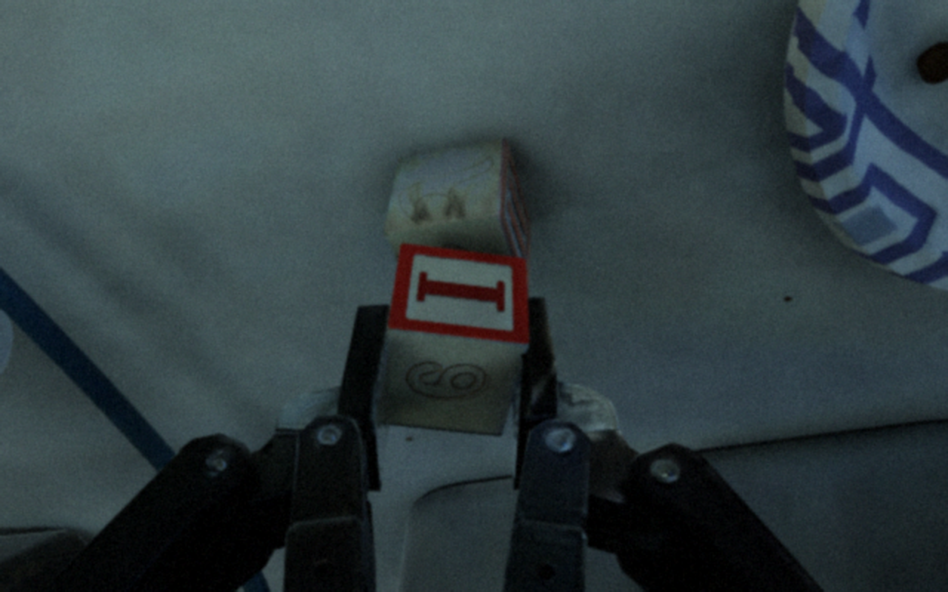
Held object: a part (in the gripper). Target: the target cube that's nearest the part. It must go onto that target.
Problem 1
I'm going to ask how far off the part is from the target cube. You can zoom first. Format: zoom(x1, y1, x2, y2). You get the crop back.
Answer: zoom(290, 160, 630, 500)
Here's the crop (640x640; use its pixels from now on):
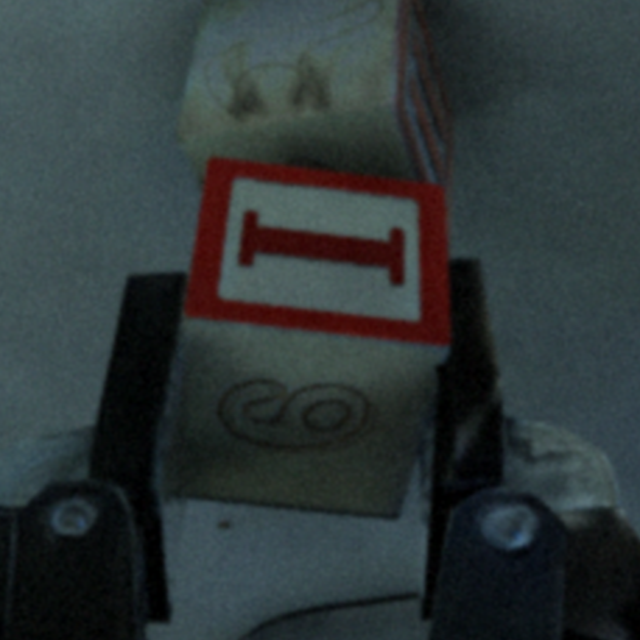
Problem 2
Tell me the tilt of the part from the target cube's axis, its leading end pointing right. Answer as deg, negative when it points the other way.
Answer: -3
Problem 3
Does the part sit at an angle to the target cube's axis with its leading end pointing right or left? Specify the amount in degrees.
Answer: 3° left
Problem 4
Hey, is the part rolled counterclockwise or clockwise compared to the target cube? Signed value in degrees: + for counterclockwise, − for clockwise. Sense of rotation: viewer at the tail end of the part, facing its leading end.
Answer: -25
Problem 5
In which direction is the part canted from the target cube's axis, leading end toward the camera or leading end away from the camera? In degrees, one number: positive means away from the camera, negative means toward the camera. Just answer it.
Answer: 6
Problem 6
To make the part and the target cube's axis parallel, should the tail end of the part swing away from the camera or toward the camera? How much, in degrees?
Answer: 6° away
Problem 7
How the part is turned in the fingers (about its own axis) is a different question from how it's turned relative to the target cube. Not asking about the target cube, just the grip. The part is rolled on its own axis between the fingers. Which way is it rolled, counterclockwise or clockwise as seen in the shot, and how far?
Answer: Clockwise, 9°
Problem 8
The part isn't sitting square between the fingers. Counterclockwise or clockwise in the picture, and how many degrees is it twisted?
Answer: Clockwise, 9°
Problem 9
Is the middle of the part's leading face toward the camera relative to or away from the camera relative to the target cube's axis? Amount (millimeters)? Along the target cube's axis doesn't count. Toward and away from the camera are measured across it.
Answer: 0.0 mm
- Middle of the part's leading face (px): (309, 261)
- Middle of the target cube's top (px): (316, 202)
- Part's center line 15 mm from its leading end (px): (305, 340)
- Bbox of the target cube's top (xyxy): [172, 99, 452, 293]
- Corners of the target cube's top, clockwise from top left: (172, 137), (398, 99), (452, 264), (245, 293)
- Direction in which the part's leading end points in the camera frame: [0.01, -0.65, 0.76]
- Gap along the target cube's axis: 11.0 mm
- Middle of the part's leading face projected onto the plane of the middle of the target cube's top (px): (316, 202)
